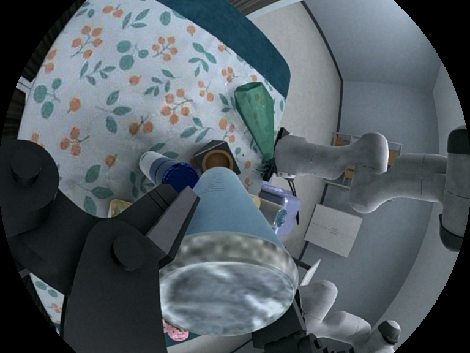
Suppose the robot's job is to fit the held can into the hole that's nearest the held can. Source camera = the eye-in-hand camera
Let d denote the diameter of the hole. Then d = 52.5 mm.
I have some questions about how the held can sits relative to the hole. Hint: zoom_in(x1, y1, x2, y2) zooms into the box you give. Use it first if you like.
zoom_in(60, 83, 330, 353)
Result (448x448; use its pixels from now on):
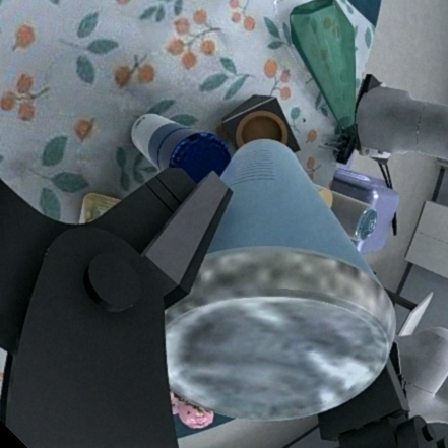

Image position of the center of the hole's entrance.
[261, 136]

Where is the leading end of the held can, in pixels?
[264, 175]

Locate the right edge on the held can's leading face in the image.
[300, 174]

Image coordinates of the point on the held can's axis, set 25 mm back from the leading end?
[264, 186]

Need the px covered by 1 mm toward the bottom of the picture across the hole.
0.8

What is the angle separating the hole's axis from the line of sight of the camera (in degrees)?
10°

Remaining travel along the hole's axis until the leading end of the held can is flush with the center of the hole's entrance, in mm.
Can't tell exactly from nearly end-on: roughly 146 to 180 mm. A side view would settle it.

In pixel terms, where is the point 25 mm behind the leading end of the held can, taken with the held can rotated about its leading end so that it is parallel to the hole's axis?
[265, 188]

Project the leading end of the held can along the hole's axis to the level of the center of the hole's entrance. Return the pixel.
[262, 137]

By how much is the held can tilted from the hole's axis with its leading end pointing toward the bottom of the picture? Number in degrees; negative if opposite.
3

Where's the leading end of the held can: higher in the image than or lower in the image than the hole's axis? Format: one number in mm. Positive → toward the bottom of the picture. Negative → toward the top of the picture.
1

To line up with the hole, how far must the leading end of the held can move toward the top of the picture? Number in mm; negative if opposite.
1

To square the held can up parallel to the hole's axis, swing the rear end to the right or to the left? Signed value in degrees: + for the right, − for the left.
1

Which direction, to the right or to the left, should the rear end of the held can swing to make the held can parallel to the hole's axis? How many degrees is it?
right, 1°

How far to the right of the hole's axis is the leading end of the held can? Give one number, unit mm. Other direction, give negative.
0
